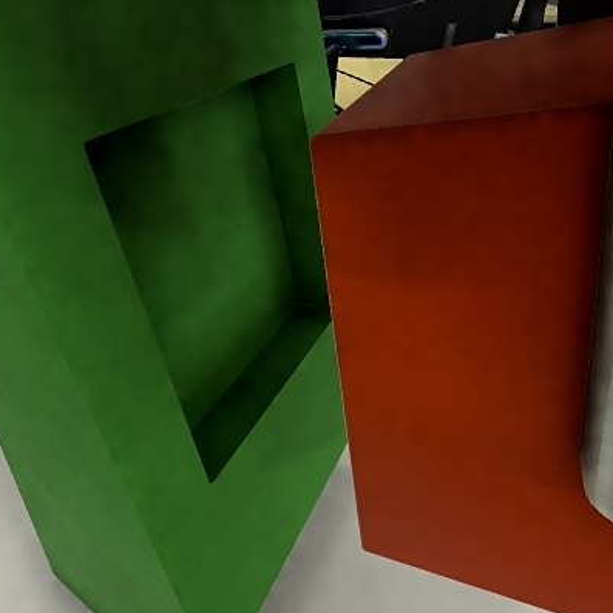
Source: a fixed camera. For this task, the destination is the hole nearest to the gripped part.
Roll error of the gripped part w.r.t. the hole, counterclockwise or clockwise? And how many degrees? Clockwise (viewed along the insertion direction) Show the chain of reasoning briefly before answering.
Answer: Across its leading end, its midline runs from (373, 82) to (394, 412)
Matched to the hole, that would run from (373, 82) to (394, 412)
So it's rolled about 0°
Answer: 0 degrees
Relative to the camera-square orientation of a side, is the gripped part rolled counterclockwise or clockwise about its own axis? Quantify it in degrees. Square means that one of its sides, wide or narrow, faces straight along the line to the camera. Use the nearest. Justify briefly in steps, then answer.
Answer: Across its leading end, its midline runs from (373, 82) to (394, 412)
Square to the camera, that would run from (393, 90) to (378, 455)
So it's rolled about 29° counterclockwise
Answer: Counterclockwise, 29 degrees
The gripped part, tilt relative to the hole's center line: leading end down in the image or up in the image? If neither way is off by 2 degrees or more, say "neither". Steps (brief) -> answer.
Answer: Leading end at (385, 273)
20 mm back along its center line: (560, 280)
If it were straight, that would be at (561, 280)
The difference has a component of 0.1 px up in the image
At about 8.52 px/mm, that's 0.1 / 8.52 = 0.0 mm
Its rear end leans asin(0.0 / 20) = 0° that way
Answer: neither
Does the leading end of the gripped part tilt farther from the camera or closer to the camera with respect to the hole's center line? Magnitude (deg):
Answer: Closer, 8 degrees
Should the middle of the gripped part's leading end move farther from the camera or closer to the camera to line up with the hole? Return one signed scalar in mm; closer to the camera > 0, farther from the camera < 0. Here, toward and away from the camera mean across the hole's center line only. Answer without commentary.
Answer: -0.4
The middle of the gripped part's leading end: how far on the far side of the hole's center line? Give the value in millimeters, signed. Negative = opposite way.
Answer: -0.4
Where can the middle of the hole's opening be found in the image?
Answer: (256, 254)
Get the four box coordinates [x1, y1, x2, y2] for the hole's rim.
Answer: [82, 61, 340, 486]
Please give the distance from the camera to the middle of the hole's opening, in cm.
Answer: 8.3 cm
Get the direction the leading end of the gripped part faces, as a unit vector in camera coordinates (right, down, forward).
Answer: [-0.86, -0.04, 0.52]
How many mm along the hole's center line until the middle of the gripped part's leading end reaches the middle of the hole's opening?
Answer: 22.1 mm
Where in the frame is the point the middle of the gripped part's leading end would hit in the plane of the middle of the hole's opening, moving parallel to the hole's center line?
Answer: (254, 268)
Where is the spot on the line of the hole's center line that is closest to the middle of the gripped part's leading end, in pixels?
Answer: (387, 256)
